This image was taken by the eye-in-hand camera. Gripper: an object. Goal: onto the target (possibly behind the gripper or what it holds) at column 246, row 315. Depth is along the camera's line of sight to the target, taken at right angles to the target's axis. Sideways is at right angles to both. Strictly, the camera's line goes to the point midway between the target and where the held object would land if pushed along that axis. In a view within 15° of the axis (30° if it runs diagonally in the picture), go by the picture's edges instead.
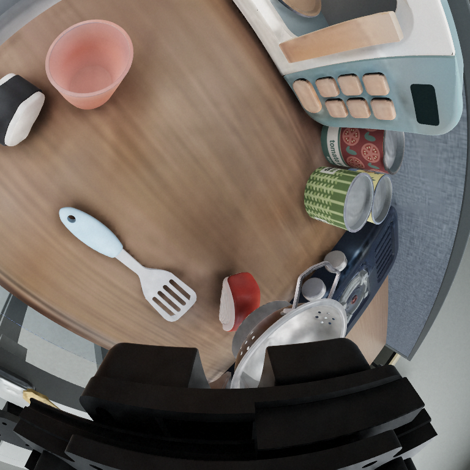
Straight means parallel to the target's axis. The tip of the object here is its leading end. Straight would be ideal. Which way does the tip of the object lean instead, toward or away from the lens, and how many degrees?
Away from the lens, 7°
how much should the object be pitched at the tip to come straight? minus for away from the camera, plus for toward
+7°
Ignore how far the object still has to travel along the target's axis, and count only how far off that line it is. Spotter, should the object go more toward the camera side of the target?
No
